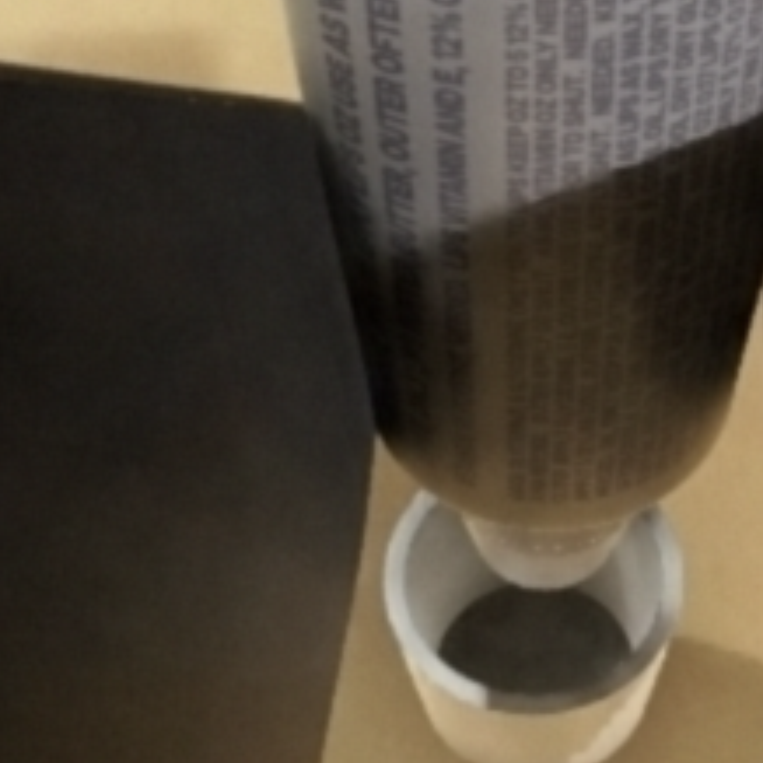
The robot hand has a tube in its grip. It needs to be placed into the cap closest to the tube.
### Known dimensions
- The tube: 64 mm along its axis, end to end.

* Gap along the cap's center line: 1.2 mm
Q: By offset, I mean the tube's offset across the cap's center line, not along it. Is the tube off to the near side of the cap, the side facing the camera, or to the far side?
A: far
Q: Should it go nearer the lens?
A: Yes
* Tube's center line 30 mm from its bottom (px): [561, 167]
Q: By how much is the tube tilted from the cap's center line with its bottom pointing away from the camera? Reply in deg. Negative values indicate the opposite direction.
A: -5
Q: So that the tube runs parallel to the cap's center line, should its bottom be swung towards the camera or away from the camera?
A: Away
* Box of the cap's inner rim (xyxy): [405, 465, 661, 693]
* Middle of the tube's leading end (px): [544, 534]
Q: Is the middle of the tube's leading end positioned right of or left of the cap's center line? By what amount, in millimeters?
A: Right, 0.5 mm
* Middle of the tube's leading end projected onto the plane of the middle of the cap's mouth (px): [544, 543]
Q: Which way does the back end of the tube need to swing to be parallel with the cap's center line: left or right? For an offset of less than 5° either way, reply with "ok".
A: ok
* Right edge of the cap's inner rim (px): [662, 576]
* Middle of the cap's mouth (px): [533, 576]
